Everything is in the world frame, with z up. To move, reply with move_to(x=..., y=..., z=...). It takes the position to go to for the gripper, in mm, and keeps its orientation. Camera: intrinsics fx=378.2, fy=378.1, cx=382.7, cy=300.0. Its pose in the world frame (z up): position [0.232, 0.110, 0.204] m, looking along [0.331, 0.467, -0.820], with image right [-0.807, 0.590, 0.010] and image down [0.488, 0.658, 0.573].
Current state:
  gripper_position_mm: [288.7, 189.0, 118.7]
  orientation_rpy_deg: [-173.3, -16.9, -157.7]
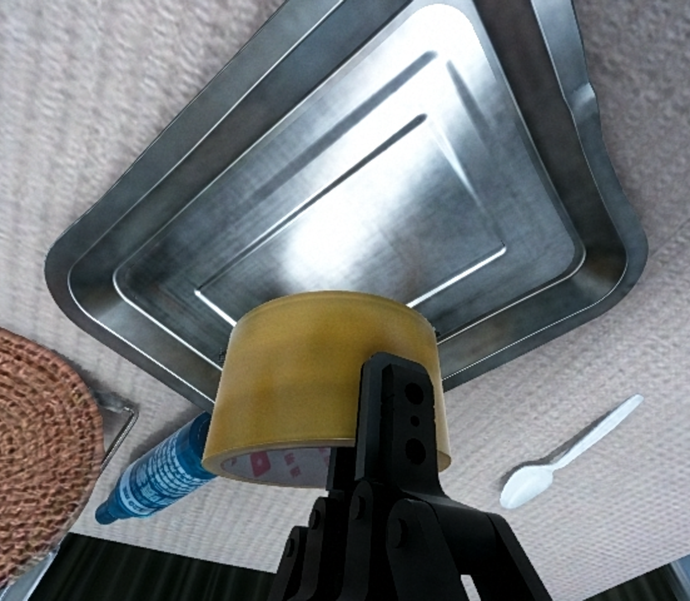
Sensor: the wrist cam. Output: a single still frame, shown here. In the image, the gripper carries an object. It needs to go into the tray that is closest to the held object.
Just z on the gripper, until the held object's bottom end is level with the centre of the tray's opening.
move_to(x=288.7, y=189.0, z=93.6)
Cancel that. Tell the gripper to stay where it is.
move_to(x=288.7, y=189.0, z=118.7)
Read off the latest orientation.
[-173.3, -16.9, -157.7]
